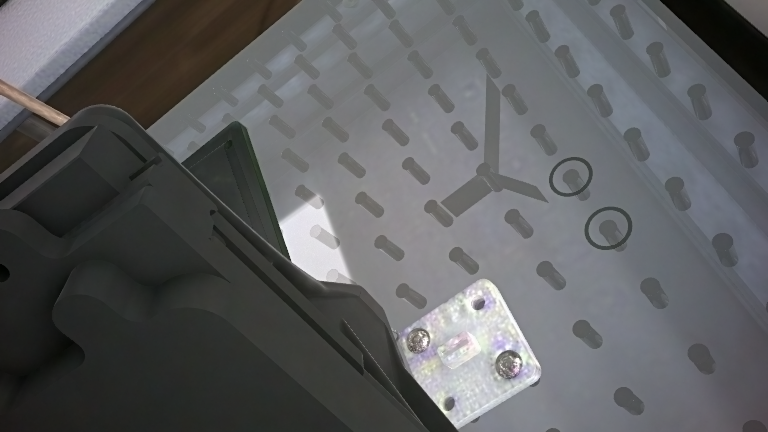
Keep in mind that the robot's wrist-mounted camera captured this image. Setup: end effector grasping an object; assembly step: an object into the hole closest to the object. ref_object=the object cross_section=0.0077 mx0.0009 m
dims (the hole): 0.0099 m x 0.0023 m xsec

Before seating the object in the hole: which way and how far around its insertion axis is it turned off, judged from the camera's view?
counterclockwise 9.5°

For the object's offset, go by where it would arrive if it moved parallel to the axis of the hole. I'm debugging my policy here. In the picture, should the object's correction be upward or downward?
Upward

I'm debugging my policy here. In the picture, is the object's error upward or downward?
Downward

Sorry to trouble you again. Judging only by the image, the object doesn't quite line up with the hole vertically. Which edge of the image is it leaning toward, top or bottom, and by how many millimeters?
Bottom, 8.1 mm
